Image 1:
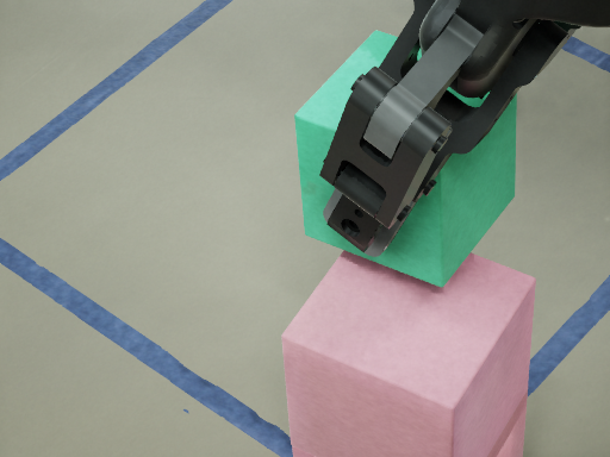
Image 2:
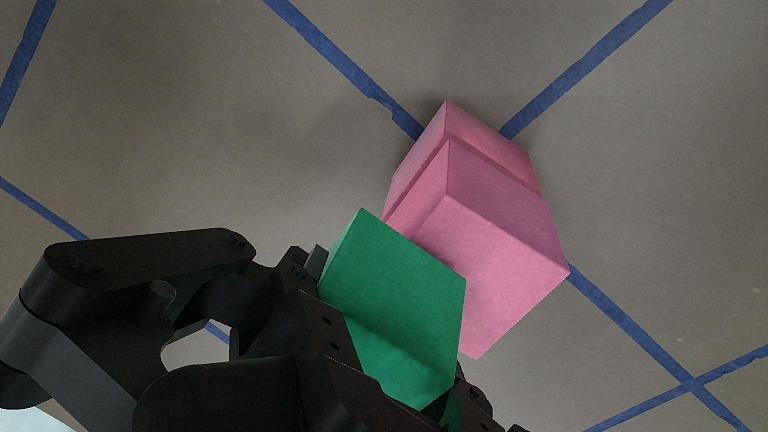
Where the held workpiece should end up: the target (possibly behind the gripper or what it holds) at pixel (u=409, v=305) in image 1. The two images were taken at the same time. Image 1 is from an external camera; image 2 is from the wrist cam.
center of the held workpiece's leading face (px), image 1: (410,216)
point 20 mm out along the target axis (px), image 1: (409,263)
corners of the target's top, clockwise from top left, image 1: (370,211), (538,276), (453,409), (279,335)
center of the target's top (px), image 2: (462,286)
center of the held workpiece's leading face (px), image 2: (379,283)
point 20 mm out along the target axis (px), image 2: (462,320)
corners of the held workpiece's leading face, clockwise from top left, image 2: (361,205), (468,279), (394,348), (300,286)
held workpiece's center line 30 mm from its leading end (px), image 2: (358,337)
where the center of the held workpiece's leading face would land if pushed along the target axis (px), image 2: (381,274)
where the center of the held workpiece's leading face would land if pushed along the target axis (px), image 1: (410,227)
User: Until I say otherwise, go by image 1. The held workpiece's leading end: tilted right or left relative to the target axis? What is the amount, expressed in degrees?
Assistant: right, 1°
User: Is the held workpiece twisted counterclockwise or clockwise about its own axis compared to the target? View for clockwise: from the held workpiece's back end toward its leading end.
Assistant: clockwise
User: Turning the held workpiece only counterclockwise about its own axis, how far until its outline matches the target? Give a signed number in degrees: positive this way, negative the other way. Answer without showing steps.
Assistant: 2
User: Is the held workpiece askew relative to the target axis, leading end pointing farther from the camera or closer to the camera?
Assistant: closer
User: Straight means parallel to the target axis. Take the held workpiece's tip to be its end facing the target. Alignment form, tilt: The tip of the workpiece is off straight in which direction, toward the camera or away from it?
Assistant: The tip is off straight by 5° toward the camera.
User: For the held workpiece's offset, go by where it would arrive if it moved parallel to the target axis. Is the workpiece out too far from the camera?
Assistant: Yes
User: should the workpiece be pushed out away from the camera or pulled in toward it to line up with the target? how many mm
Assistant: pulled in toward the camera, 32 mm
